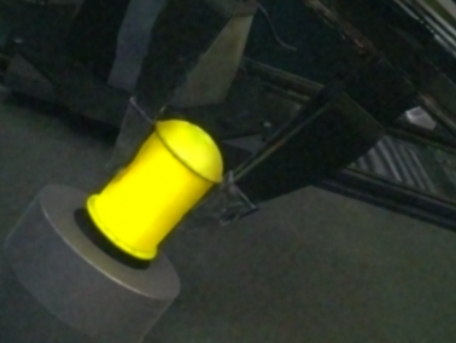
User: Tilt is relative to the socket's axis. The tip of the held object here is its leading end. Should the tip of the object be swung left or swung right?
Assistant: It should be swung right.
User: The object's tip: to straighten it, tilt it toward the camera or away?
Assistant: Toward, by 3.9°.
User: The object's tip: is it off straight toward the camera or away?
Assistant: Away, by 3.9°.
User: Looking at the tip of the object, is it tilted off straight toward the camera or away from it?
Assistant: Away
